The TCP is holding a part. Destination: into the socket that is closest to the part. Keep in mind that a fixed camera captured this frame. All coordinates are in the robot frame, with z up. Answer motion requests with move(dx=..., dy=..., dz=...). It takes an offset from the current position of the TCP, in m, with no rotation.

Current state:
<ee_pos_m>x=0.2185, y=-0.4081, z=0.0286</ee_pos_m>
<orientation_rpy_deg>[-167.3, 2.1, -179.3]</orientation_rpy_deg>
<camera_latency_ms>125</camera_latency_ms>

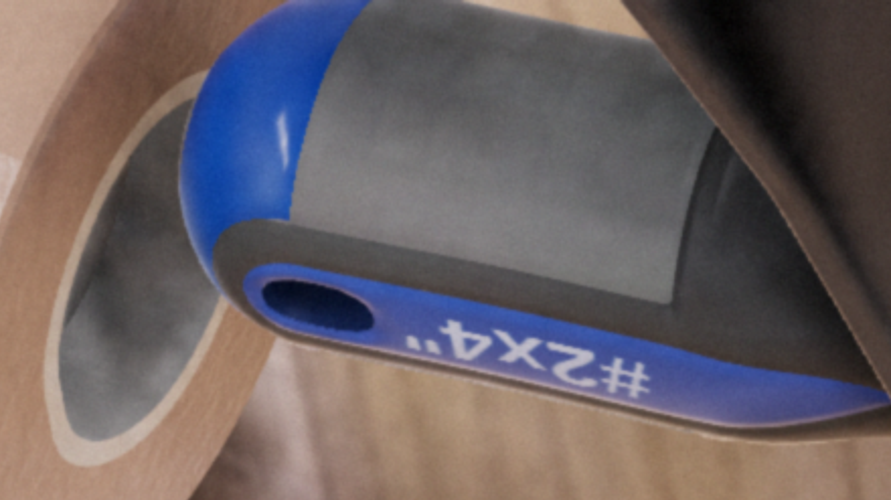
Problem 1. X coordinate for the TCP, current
0.2185 m

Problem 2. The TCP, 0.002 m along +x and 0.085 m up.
move(dx=0.0020, dy=0.0000, dz=0.0850)
